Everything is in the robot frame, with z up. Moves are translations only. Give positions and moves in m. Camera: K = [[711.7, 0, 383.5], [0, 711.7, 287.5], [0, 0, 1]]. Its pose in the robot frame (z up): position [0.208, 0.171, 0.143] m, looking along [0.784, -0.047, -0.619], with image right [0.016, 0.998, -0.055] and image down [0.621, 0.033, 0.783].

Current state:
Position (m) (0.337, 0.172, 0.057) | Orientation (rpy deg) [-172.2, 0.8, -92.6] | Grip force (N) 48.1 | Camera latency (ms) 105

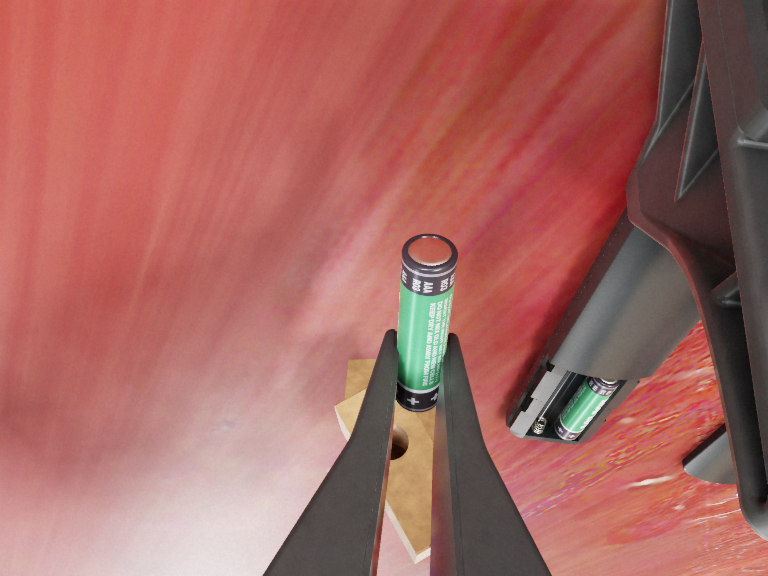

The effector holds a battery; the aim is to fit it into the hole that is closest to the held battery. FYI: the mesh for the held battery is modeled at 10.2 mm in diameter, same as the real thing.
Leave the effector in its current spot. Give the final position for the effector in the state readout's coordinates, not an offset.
(0.337, 0.172, 0.057)
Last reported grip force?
48.1 N
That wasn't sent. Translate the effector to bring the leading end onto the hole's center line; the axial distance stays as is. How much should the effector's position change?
(-0.001, -0.007, -0.003)
